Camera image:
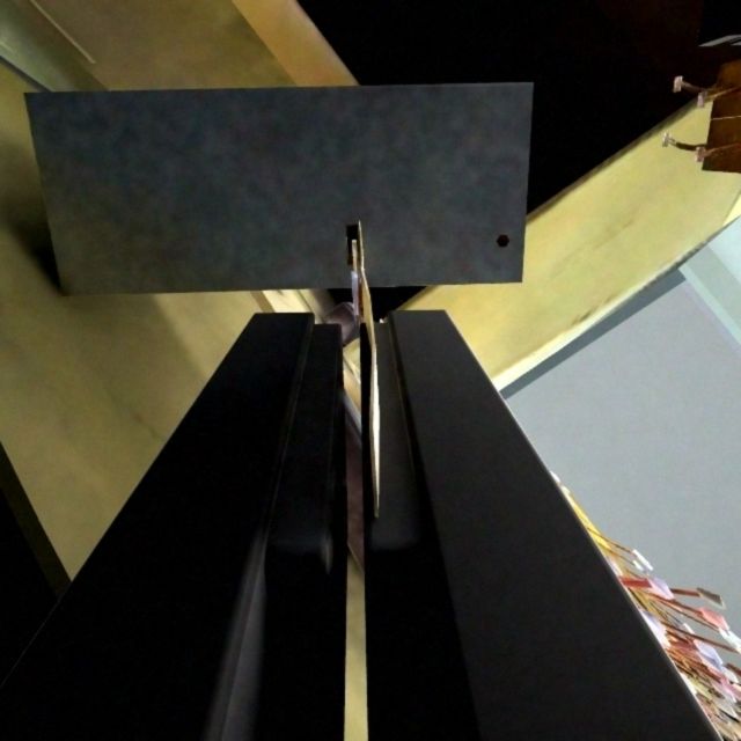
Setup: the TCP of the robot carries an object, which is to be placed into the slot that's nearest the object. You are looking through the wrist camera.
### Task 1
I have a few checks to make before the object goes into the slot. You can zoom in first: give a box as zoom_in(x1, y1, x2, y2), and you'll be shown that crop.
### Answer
zoom_in(280, 190, 400, 310)
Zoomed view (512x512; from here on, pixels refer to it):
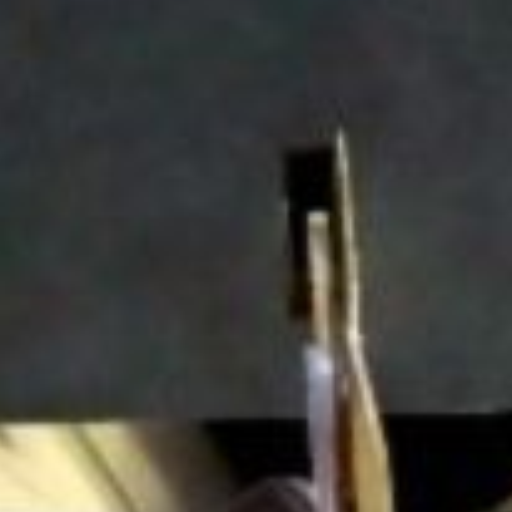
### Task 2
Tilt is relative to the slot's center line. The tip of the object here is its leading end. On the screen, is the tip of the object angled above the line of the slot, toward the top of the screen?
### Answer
Yes
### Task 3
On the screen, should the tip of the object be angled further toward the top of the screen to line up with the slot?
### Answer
No
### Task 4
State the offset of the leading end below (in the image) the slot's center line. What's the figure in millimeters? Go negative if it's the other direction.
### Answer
2.0
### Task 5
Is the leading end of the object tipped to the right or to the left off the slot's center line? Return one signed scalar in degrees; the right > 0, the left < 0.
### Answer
-0.3
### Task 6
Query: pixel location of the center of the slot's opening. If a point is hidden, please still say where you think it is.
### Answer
(314, 235)
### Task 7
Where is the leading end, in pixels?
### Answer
(320, 272)
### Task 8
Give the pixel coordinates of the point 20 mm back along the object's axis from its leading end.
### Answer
(326, 342)
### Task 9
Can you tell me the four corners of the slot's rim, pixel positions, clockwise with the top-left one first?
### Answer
(284, 155), (338, 154), (343, 312), (290, 314)
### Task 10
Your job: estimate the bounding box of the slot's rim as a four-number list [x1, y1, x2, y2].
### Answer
[284, 154, 343, 314]
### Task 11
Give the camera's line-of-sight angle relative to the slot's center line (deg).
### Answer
4.3
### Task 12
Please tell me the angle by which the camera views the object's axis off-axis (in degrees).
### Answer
10.0
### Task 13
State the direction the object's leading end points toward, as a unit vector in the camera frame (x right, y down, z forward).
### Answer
[-0.04, -0.37, 0.93]
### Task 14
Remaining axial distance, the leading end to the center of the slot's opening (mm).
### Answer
Unclear when looking along the axis: probably 0 to 11 mm. A look from the side would settle it.
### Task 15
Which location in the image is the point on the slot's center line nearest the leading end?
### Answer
(314, 238)
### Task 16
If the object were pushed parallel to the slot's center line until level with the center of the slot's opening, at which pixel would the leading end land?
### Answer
(320, 268)
